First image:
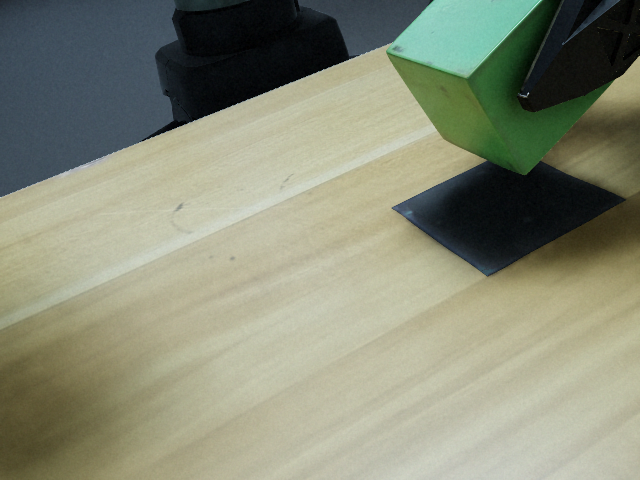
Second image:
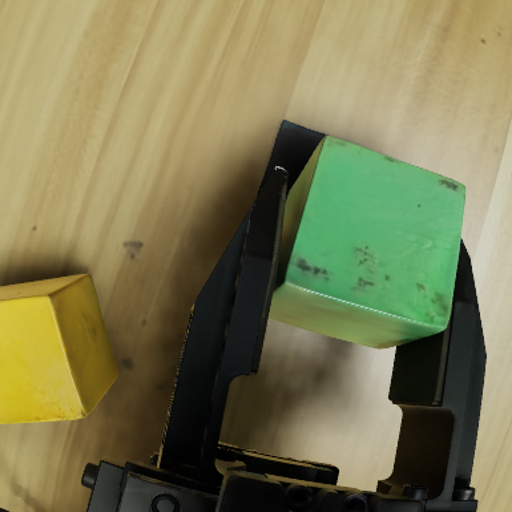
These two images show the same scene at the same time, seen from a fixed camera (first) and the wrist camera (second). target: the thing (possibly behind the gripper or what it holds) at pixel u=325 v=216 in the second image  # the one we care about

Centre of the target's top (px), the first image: x=502, y=204
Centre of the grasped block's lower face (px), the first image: x=524, y=112
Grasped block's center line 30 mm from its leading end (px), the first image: x=483, y=39
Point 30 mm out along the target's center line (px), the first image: x=498, y=118
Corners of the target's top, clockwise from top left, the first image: x=387, y=208, x=512, y=147, x=627, y=199, x=489, y=277
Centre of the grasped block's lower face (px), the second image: x=333, y=270
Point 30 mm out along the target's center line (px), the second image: x=337, y=223
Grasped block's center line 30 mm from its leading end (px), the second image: x=371, y=241
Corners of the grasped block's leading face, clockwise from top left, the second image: x=288, y=190, x=405, y=231, x=381, y=351, x=250, y=313
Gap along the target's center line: 0.0255 m
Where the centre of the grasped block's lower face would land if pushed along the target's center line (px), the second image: x=324, y=258
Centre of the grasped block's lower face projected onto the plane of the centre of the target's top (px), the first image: x=526, y=182
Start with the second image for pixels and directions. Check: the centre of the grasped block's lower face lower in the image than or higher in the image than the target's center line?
Lower
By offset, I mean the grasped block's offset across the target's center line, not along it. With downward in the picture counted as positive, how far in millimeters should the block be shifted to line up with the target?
-14.5 mm
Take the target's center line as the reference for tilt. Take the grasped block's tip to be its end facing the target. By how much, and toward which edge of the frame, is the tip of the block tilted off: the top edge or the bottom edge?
23° toward the bottom edge
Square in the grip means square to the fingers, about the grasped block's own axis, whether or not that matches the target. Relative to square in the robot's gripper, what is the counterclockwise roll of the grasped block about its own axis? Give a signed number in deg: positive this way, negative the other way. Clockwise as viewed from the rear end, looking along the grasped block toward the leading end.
-3
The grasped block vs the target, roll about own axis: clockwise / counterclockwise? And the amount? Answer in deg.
Clockwise, 1°
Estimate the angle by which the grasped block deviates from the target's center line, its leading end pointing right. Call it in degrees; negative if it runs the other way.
-11
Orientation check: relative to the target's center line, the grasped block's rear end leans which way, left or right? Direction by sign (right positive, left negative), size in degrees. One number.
+11
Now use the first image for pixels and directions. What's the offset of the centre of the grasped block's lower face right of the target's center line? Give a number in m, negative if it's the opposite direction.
+0.0076
